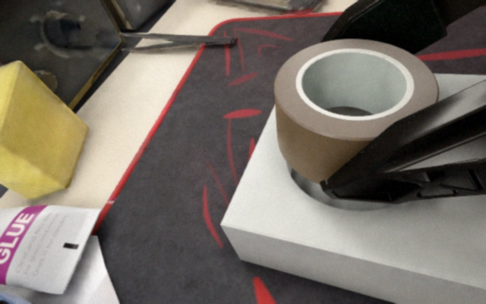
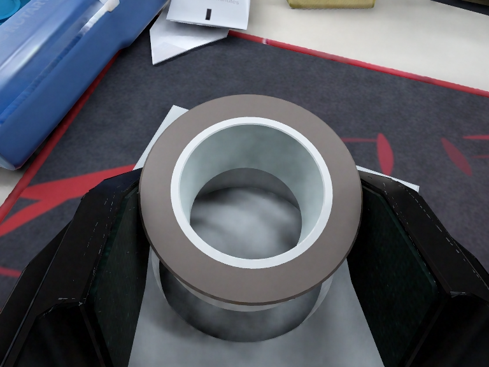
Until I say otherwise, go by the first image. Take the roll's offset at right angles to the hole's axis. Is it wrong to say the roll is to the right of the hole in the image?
Yes
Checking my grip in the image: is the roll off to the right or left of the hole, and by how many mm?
Left, 4.0 mm
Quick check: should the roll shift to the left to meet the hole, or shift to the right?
It should shift to the right.
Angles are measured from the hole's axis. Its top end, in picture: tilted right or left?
right
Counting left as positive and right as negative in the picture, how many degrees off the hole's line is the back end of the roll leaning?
-7°
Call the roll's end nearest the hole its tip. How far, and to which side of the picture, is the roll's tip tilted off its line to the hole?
7° to the left
